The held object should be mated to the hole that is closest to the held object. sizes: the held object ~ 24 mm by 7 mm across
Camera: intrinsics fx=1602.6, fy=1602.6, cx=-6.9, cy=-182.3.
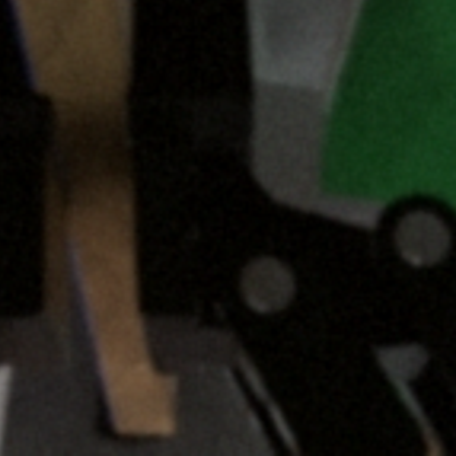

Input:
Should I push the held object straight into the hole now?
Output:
No. Swing the held object's back end 9 degrees to the right and 14 degrees toward the bottom of the picture, pivoting on its leading end. Twist it 5 degrees clockwise, as seen from its back end. Then slide it straight in.
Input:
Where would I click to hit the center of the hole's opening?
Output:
(137, 332)
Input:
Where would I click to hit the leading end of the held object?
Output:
(146, 327)
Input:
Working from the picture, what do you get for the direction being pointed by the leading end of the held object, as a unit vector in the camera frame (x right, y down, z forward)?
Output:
[0.13, 0.59, 0.80]
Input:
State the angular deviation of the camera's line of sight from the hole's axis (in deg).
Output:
8 degrees
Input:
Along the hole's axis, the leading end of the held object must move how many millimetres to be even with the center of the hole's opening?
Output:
Can't tell exactly from nearly end-on: about 0 to 13 mm. A side view would help.
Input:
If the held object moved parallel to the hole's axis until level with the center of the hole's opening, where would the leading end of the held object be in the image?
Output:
(137, 334)
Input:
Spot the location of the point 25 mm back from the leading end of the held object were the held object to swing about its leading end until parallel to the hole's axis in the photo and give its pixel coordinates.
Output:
(174, 306)
